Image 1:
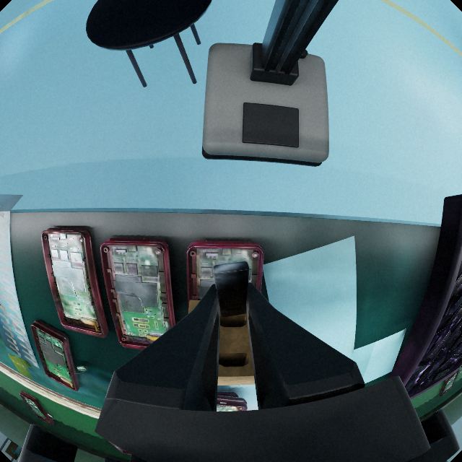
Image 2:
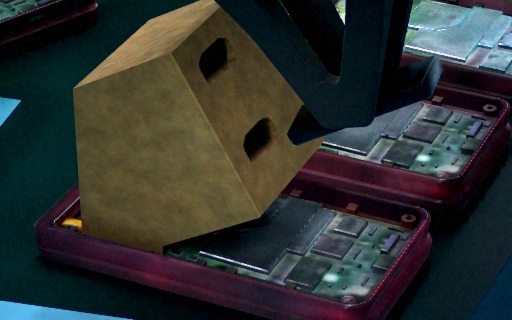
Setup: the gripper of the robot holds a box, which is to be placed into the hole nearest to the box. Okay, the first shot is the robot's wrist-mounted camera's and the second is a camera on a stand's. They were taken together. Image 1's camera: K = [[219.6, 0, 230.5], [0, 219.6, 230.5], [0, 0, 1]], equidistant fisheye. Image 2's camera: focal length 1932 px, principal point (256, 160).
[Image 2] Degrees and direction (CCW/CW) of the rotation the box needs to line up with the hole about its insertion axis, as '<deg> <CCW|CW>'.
7 CW
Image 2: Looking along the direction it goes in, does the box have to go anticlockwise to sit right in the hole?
No
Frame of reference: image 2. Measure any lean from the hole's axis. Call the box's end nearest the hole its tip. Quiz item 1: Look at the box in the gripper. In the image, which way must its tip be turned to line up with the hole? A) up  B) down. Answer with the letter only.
A
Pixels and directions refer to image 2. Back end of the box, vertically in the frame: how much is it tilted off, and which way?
2°, up
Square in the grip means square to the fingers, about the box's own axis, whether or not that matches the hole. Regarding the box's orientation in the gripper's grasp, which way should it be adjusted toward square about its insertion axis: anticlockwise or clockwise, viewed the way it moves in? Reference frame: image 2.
Clockwise
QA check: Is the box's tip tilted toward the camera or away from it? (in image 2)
The tip is tilted 3° toward the camera.
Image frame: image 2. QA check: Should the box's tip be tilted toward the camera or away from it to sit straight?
The tip should be tilted 3° away from the camera.
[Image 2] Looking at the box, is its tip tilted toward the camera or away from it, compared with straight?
toward
